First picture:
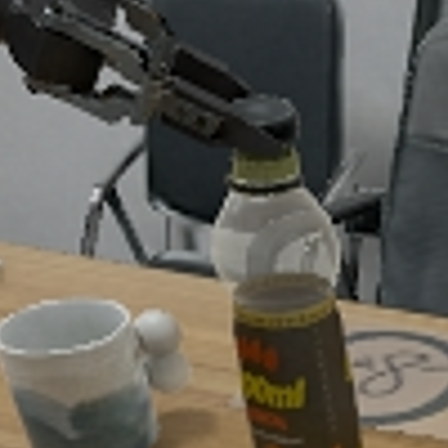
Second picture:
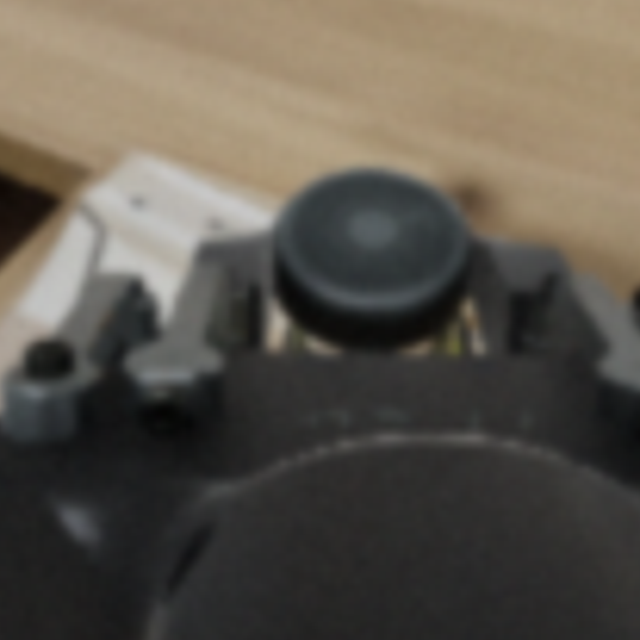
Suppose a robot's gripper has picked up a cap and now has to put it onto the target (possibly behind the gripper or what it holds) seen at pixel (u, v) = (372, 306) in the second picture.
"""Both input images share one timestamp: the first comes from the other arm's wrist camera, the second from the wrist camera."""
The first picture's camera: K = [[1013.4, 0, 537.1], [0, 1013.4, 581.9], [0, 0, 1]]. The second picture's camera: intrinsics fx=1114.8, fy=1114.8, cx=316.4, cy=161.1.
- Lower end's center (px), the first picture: (261, 133)
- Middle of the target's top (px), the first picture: (264, 153)
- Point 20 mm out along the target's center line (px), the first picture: (258, 114)
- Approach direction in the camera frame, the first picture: [-0.01, 0.77, 0.63]
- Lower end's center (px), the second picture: (370, 274)
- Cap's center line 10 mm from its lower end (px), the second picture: (372, 241)
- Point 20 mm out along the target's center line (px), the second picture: (364, 241)
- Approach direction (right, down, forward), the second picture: [0.12, 0.73, 0.68]
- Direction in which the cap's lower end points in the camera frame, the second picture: [0.00, 0.73, 0.68]
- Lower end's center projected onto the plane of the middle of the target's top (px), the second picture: (374, 306)
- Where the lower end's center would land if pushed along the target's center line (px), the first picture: (264, 153)
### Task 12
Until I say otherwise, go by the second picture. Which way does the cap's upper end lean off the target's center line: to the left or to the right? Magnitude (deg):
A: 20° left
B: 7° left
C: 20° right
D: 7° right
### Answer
D
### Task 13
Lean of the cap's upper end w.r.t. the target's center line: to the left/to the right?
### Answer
Right
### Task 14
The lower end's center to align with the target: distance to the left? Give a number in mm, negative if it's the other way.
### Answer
+0.3
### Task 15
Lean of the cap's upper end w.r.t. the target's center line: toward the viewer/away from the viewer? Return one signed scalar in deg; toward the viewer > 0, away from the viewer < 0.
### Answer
+1
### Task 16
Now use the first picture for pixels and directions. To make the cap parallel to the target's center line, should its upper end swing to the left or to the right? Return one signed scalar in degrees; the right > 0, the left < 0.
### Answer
0
